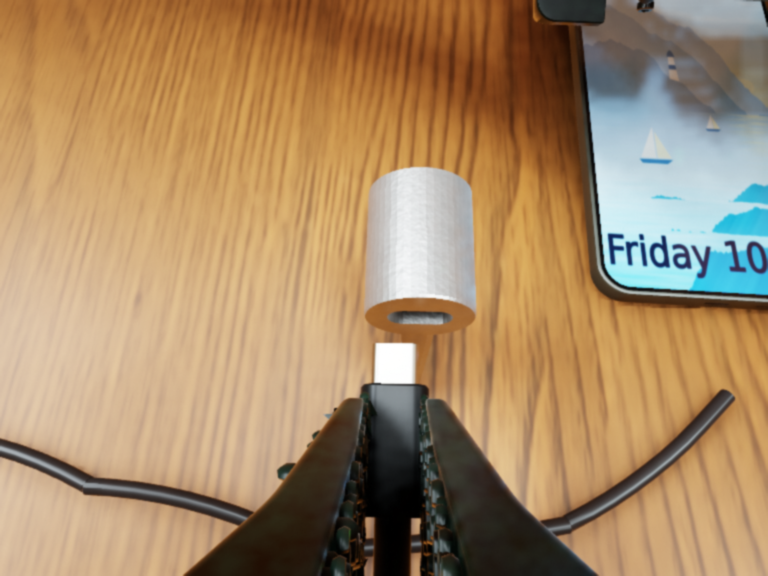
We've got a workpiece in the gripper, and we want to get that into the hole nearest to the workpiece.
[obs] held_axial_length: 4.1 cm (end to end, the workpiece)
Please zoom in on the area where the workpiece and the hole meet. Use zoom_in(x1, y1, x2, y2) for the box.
zoom_in(130, 106, 600, 576)
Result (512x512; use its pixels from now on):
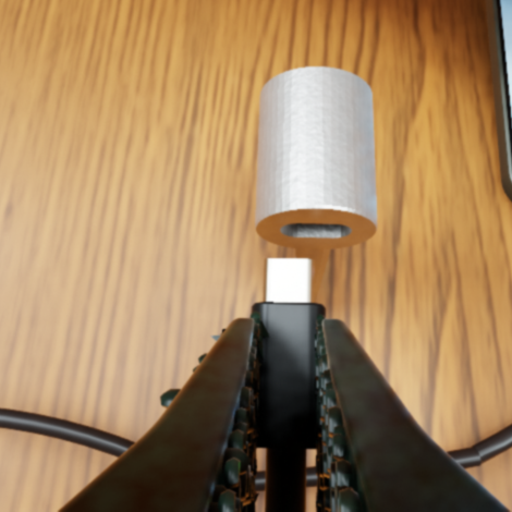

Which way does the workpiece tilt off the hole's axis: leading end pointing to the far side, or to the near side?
near side
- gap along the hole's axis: 7.8 mm
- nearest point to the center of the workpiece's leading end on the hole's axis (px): (315, 272)
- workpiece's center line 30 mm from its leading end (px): (286, 455)

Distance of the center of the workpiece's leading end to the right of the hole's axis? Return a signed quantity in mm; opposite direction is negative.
-4.5

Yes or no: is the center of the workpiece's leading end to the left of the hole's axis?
yes
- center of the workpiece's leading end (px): (289, 259)

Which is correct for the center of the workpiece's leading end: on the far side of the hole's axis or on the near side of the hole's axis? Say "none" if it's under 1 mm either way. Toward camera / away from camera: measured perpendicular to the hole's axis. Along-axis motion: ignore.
near side

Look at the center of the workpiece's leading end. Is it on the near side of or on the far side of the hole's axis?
near side
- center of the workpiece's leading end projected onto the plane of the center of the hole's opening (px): (290, 215)
